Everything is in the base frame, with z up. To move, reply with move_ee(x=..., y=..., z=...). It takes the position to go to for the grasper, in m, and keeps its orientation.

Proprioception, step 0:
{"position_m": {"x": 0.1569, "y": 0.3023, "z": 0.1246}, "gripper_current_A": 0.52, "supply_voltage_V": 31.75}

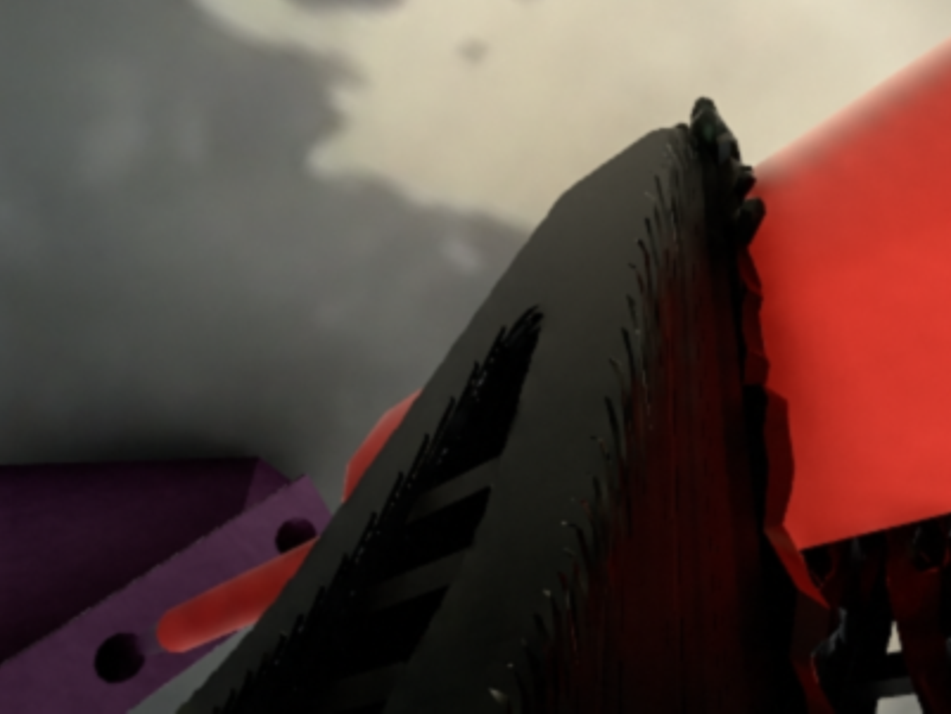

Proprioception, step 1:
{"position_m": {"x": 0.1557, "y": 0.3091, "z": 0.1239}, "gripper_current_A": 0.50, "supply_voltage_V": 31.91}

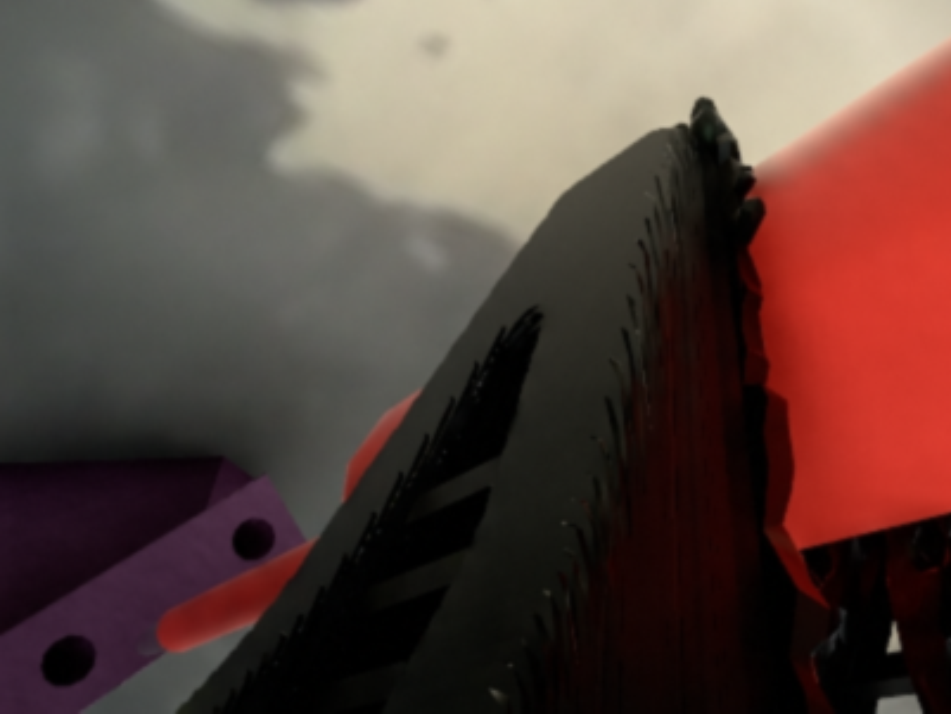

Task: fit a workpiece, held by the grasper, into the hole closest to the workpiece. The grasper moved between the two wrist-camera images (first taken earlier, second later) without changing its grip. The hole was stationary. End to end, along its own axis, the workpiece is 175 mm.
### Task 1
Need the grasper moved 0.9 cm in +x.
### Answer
move_ee(x=0.1647, y=0.3091, z=0.1239)
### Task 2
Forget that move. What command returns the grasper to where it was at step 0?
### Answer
move_ee(x=0.1569, y=0.3023, z=0.1246)
